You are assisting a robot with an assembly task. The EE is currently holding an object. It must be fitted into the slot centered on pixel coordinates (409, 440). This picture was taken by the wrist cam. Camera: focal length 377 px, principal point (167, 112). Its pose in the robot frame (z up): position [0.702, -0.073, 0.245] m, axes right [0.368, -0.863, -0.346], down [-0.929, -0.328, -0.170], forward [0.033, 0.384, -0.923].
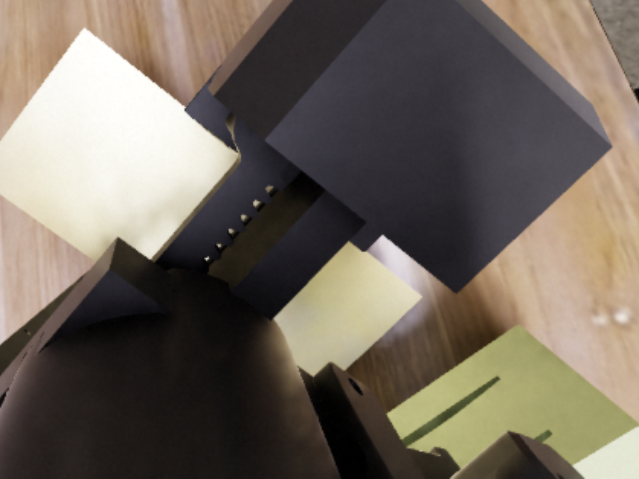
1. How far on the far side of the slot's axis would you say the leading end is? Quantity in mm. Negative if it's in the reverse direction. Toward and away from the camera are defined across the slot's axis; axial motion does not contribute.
+33.5
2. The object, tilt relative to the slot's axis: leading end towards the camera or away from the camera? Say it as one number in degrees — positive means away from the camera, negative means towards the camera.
+1.5
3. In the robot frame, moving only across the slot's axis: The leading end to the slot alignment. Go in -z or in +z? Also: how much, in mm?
+z, 31.7 mm
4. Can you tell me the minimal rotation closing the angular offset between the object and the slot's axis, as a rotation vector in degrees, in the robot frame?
[-2, 5, -7]
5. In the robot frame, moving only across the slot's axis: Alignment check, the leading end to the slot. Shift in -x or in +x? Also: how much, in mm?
-x, 8.3 mm
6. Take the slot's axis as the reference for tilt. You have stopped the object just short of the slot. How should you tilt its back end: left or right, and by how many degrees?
Right, 8.5°
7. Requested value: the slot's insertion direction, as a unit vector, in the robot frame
[-0.42, -0.80, -0.43]
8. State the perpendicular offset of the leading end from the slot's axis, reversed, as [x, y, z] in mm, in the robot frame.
[-8.3, -12.5, 31.7]
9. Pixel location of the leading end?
(360, 355)
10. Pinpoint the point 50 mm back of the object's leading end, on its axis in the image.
(282, 296)
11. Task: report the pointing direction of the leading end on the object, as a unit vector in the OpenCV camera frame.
[0.78, 0.61, 0.11]
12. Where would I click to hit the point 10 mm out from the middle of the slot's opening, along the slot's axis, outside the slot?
(392, 423)
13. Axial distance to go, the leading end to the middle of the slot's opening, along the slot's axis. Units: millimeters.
6.8 mm
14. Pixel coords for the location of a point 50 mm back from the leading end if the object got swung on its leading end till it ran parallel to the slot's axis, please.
(291, 282)
